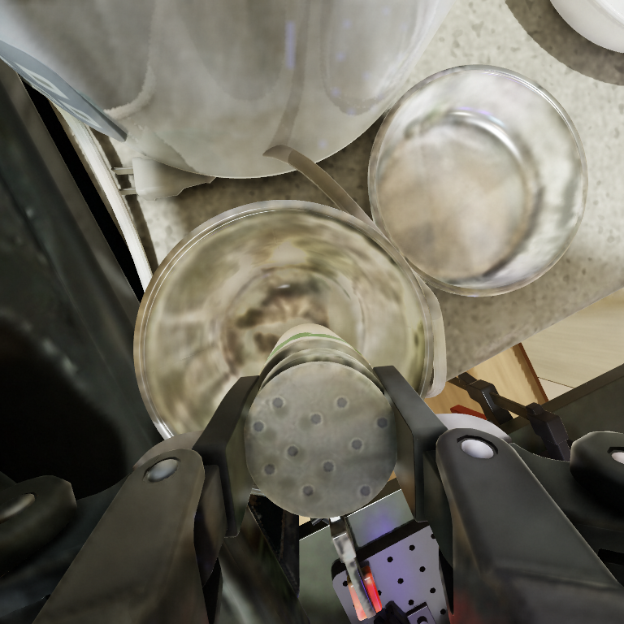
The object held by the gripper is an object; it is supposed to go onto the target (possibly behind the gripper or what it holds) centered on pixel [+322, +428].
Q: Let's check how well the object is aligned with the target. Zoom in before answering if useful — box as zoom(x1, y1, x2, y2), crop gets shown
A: zoom(170, 280, 470, 580)
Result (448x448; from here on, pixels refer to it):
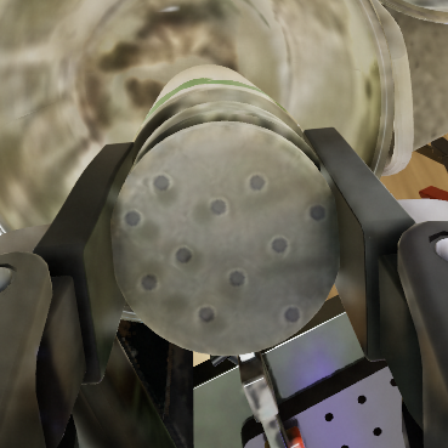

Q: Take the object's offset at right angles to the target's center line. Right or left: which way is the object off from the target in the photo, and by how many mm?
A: Left, 0.9 mm

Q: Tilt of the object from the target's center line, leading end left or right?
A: Right
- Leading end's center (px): (224,228)
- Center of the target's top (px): (228,221)
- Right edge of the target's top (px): (335,199)
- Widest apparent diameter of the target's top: 224 px
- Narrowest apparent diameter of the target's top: 214 px
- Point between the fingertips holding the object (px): (222,176)
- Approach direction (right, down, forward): [-0.05, -0.02, 1.00]
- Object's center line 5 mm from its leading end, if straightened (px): (227,243)
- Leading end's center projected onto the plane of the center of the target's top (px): (223,221)
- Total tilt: 3 degrees
